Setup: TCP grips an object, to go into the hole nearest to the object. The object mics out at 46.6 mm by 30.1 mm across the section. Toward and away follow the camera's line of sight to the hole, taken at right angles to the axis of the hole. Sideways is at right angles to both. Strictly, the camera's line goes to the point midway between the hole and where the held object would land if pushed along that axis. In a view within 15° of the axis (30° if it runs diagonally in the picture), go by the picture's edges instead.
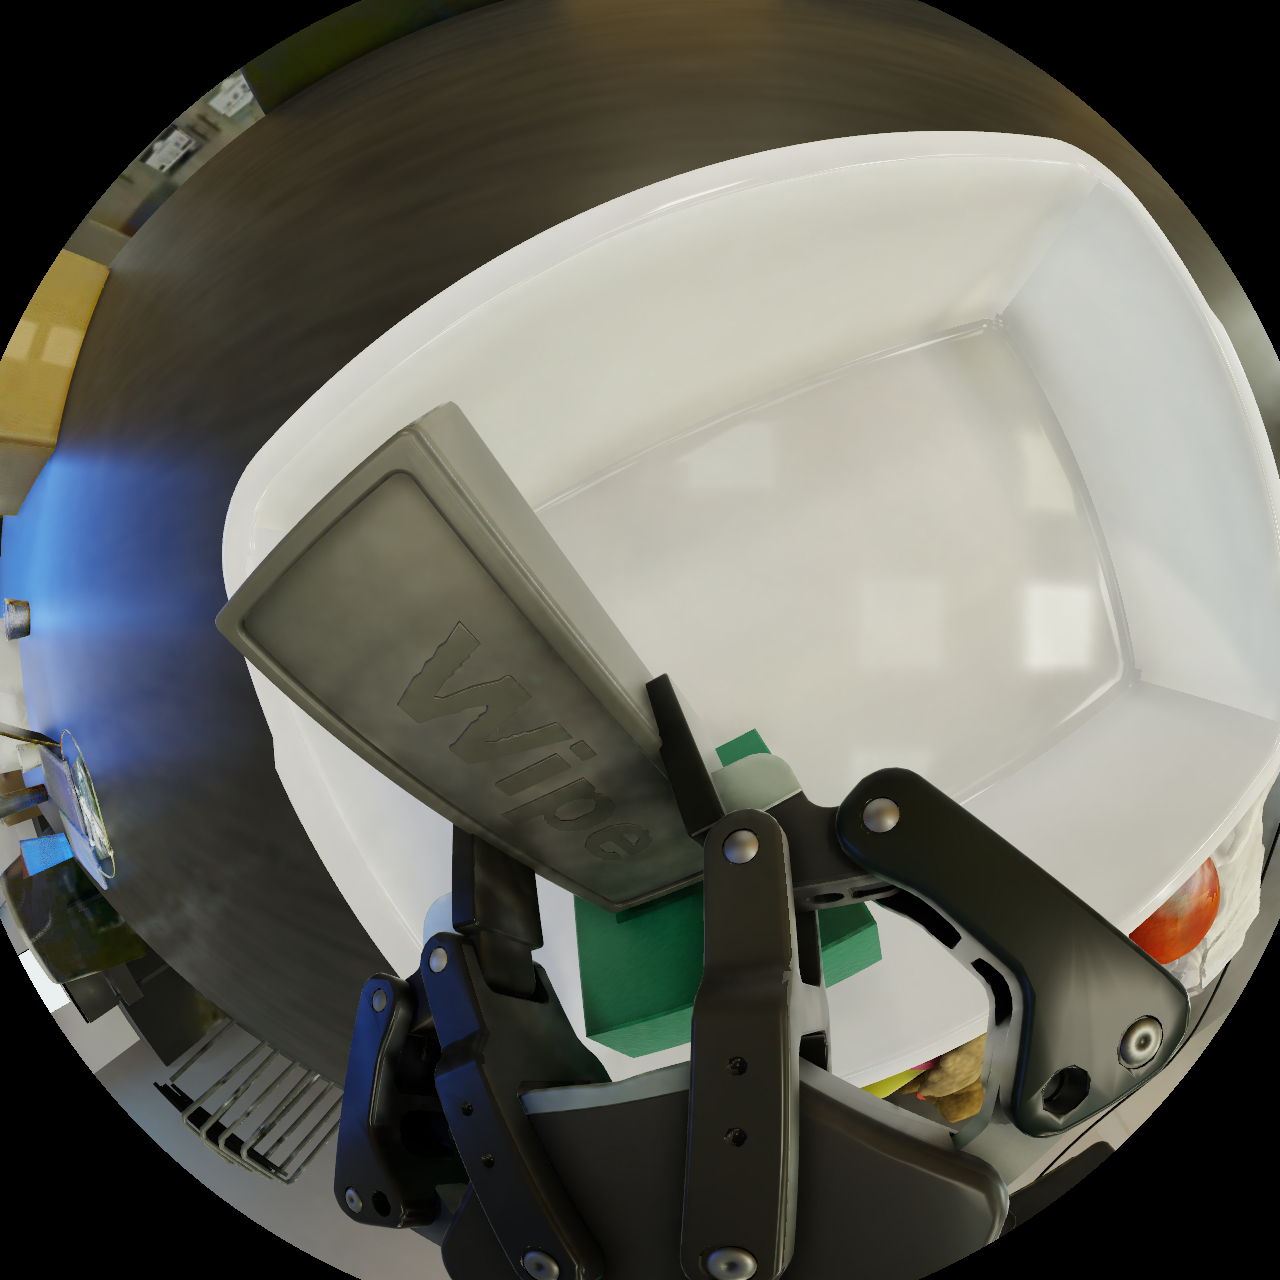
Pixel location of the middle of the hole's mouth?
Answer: (680, 855)
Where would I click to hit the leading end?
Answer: (671, 845)
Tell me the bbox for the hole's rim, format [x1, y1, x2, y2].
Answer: [605, 790, 769, 924]
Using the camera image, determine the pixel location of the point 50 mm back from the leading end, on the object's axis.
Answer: (577, 764)
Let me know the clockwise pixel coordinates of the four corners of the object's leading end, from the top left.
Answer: (599, 833), (726, 775), (758, 856), (612, 915)
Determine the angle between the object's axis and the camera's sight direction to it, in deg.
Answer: 33.8°
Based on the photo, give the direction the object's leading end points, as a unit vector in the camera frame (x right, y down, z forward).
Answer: [0.47, 0.67, 0.58]
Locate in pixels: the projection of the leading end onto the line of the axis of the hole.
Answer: (672, 844)
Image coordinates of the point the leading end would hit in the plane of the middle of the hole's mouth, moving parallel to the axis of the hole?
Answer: (679, 857)
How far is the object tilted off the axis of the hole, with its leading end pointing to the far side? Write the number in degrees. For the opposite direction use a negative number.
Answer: 9.7
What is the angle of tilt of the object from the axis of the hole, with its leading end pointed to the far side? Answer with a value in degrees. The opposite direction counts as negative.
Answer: 9.7
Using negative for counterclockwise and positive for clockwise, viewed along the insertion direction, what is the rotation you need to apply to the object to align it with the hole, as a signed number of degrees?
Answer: -4.3°
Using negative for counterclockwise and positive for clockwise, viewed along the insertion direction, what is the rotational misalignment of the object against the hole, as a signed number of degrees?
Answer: +4.3°
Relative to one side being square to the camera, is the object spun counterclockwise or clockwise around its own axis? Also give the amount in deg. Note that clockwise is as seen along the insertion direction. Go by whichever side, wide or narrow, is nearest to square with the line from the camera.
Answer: clockwise, 30.2°
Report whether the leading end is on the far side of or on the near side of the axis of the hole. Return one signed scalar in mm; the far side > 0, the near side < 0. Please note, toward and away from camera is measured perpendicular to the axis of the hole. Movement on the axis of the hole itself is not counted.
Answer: -0.4
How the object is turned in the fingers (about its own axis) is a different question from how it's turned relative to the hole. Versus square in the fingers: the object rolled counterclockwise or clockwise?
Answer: clockwise
